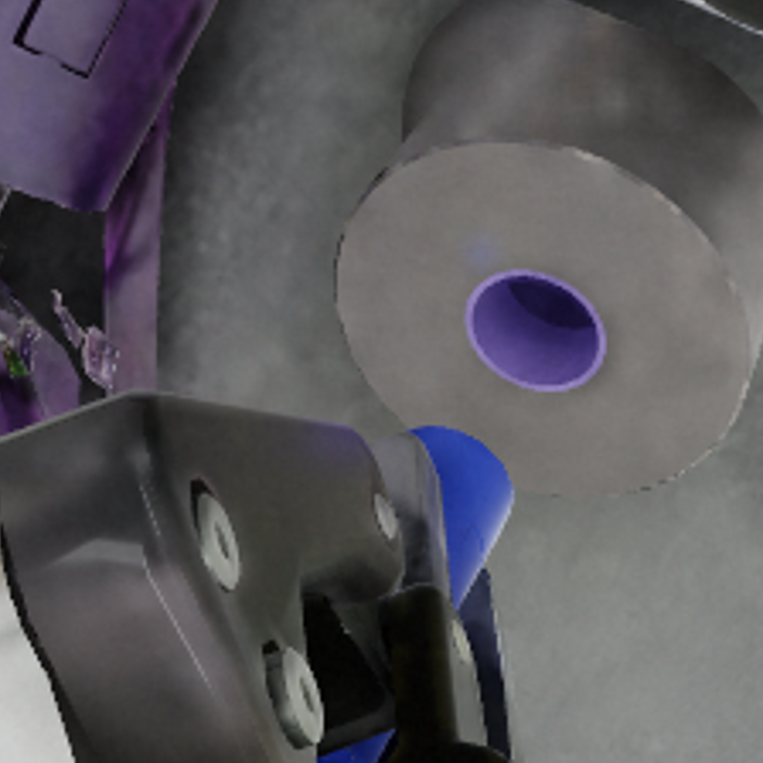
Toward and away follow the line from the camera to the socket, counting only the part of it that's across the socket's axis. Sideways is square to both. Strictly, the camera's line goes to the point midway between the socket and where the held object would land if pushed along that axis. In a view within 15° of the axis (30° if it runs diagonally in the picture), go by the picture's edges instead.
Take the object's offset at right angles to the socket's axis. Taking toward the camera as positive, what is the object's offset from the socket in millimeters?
5.9 mm

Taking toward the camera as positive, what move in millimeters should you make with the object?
-5.9 mm
